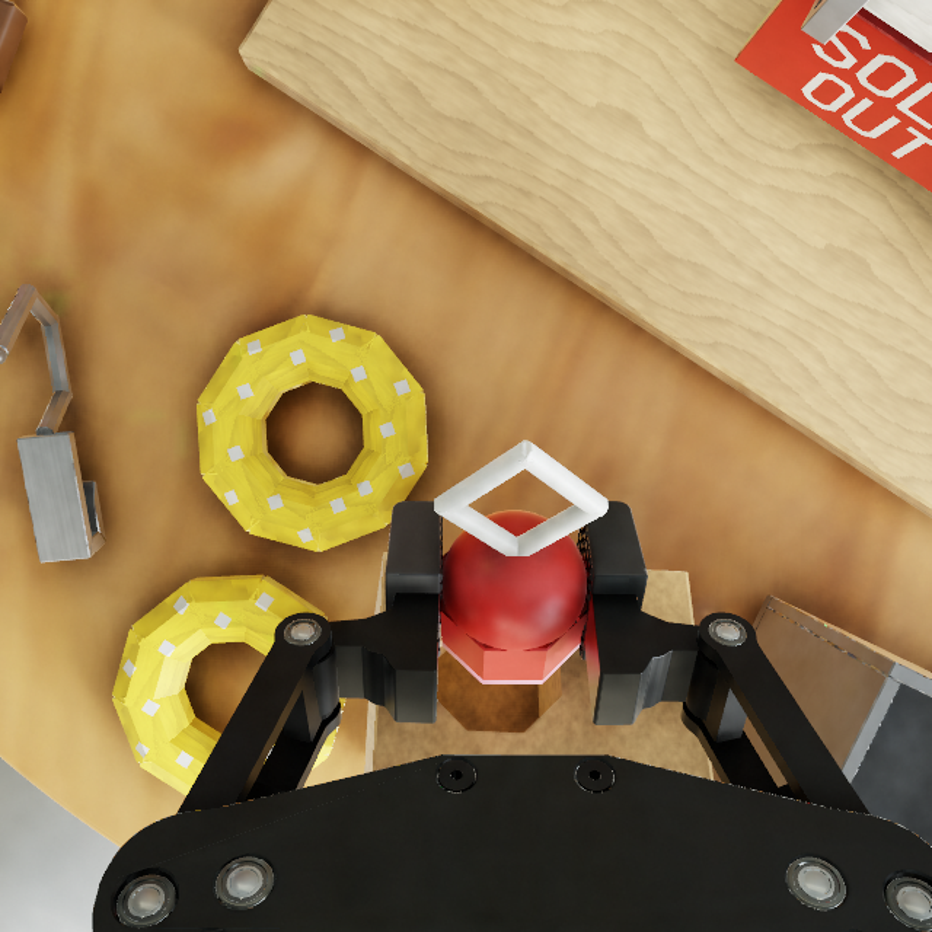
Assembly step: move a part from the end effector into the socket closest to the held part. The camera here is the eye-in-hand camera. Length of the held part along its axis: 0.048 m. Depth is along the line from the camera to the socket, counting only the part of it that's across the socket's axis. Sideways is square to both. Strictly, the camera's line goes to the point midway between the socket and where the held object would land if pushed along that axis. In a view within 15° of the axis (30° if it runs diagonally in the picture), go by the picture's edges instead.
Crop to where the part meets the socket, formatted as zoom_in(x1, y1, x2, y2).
zoom_in(290, 442, 780, 932)
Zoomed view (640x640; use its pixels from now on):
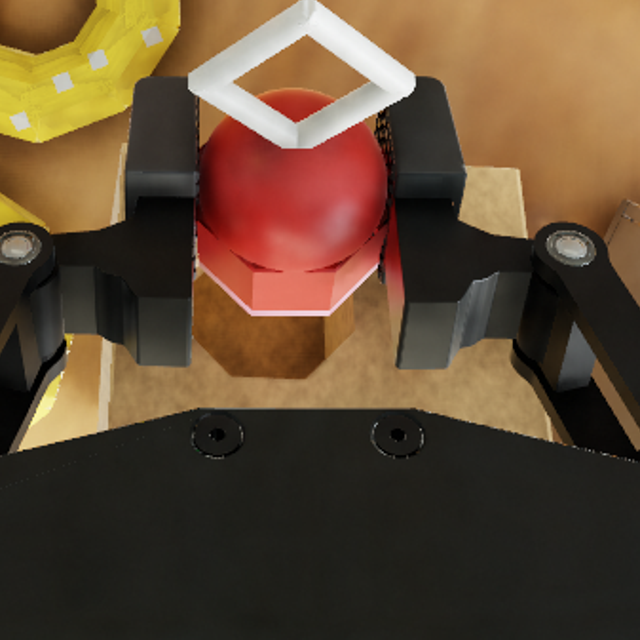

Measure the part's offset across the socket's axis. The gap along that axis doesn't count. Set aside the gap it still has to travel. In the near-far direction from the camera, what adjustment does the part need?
Move it nearer the camera.

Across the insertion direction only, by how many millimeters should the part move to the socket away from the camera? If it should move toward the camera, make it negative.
-2 mm

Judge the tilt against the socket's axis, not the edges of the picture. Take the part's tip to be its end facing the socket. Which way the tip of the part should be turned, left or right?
It should be turned to the left.

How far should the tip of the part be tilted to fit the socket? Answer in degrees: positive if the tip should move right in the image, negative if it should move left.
-8°

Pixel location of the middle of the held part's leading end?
(287, 232)

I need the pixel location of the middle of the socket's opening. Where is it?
(266, 291)

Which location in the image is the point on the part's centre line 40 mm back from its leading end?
(303, 55)

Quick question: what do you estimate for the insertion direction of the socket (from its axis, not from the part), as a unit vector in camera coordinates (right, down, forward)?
[-0.13, 0.53, 0.84]

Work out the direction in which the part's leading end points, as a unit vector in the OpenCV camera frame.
[0.00, 0.56, 0.83]

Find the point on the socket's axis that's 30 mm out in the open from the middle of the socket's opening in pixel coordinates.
(308, 192)

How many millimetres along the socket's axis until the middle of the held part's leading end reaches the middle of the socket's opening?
14 mm

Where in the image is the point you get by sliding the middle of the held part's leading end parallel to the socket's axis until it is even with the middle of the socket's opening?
(270, 274)
